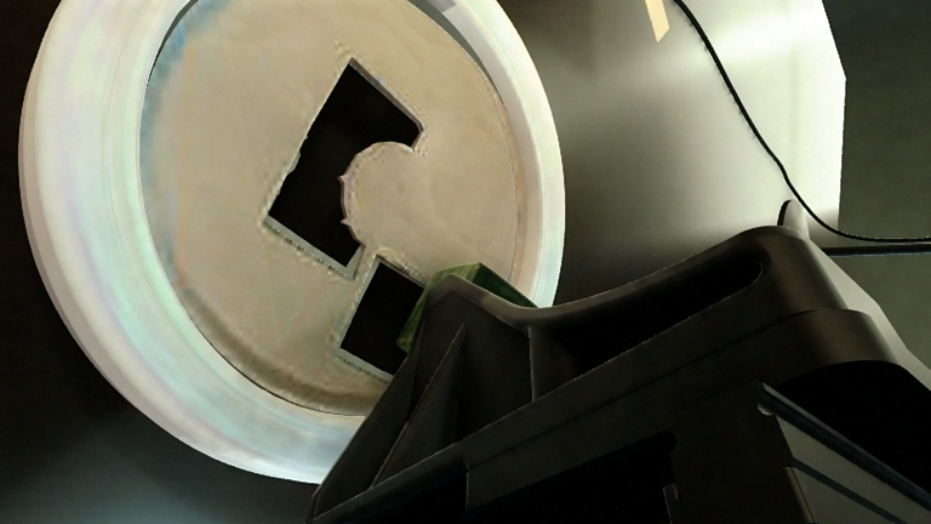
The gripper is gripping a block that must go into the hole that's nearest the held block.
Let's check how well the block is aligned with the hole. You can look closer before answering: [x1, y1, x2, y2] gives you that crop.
[310, 160, 610, 460]
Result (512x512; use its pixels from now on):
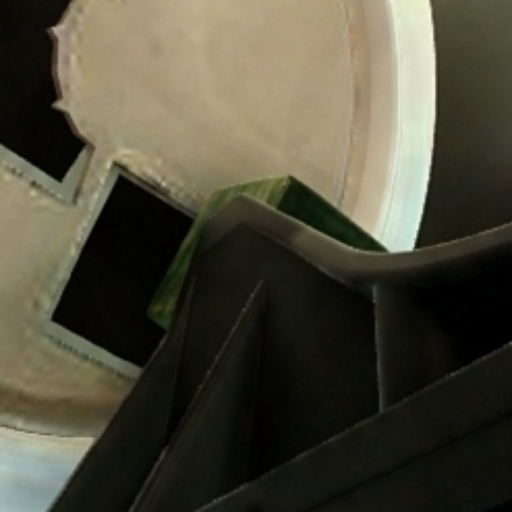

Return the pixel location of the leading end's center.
(233, 288)

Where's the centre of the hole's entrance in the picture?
(151, 284)

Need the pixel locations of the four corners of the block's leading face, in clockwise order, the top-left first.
(210, 187), (315, 265), (256, 389), (140, 315)

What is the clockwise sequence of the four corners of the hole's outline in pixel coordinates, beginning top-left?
(114, 159), (243, 243), (186, 401), (38, 334)

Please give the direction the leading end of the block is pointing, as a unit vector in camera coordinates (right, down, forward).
[-0.53, 0.12, 0.84]

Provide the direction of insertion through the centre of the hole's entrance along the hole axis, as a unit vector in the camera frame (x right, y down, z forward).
[-0.70, 0.03, 0.71]

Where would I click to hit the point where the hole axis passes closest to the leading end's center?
(164, 285)

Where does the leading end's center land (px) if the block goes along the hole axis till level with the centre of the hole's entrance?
(220, 287)

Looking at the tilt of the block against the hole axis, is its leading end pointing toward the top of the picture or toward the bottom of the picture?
Down

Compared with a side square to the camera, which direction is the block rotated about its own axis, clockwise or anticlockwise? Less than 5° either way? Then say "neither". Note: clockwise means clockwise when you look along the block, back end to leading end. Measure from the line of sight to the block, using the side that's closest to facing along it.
Clockwise

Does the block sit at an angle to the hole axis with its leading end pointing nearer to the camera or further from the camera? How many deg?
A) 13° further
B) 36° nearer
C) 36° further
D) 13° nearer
A

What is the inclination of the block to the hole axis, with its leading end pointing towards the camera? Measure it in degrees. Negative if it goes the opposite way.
-13

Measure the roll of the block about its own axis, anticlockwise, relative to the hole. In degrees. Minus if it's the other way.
-7

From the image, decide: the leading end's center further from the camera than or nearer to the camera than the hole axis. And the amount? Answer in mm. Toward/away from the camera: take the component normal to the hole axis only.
Further, 17.7 mm
